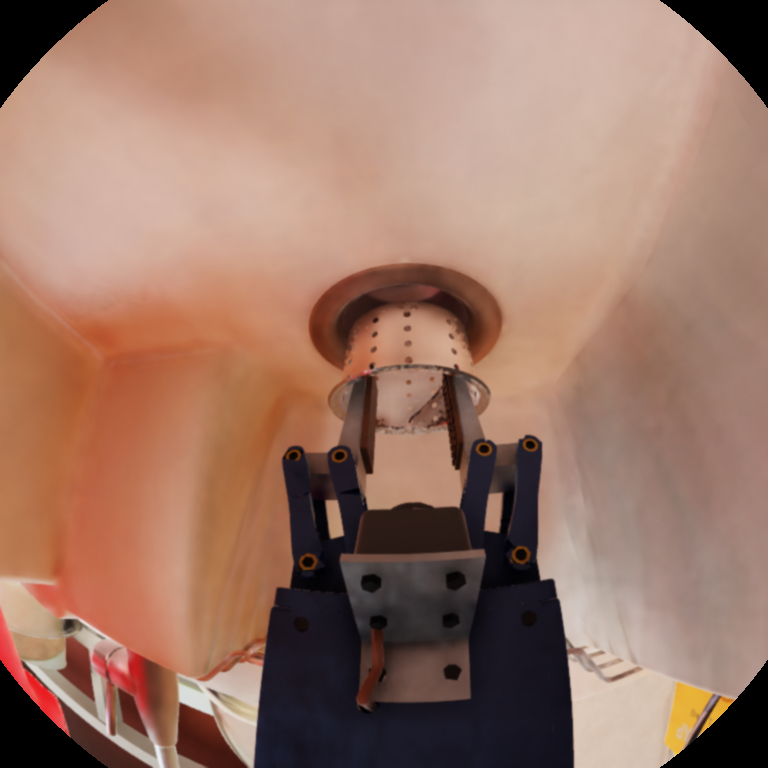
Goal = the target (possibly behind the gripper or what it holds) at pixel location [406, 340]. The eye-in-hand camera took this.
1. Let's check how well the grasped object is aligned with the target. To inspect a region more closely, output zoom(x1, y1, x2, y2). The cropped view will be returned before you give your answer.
zoom(220, 170, 540, 490)
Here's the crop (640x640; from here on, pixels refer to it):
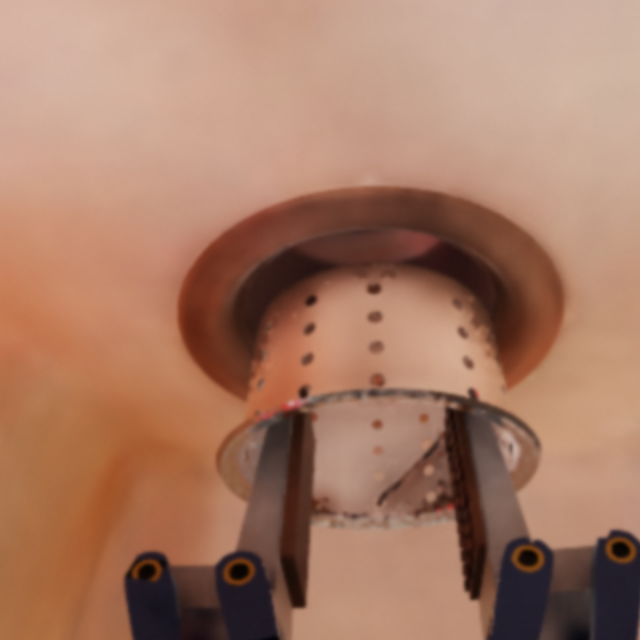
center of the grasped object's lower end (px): (375, 335)
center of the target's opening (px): (372, 340)
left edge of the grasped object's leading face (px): (261, 340)
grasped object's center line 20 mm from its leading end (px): (377, 398)
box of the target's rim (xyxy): [216, 231, 526, 416]
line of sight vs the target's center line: 54°
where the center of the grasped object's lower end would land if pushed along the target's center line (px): (374, 320)
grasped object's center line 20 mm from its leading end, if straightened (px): (377, 398)

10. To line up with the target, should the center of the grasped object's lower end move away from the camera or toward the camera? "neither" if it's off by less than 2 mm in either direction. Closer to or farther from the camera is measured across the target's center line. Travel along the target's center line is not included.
away

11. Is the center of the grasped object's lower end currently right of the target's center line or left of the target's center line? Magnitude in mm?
0.9 mm right

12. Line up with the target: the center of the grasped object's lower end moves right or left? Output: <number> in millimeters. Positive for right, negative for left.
-0.9

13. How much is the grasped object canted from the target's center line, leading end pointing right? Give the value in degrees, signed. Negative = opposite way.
0
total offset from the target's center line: 9.7 mm
